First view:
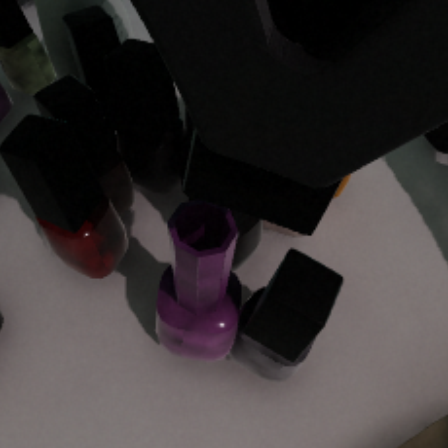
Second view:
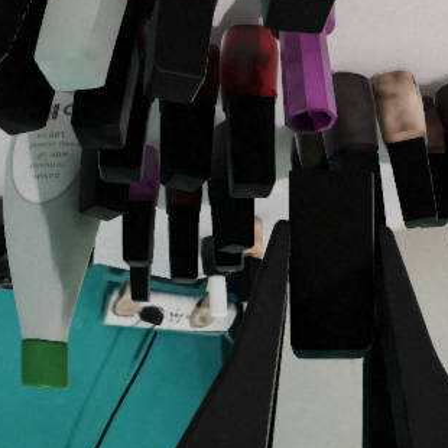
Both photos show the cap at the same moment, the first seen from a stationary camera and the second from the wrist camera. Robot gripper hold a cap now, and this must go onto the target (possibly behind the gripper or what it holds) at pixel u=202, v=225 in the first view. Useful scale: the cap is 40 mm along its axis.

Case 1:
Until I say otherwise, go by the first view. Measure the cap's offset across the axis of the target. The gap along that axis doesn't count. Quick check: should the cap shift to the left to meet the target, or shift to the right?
It should shift to the left.

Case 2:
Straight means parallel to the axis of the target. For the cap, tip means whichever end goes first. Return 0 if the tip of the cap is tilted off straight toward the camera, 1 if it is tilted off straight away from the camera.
0

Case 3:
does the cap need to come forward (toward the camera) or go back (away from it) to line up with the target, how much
back, 3 mm

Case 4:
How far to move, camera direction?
3 mm away from the camera.

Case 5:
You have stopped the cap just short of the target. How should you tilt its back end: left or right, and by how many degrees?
Left, 7°

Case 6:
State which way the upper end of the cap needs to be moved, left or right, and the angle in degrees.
Left, 7 degrees
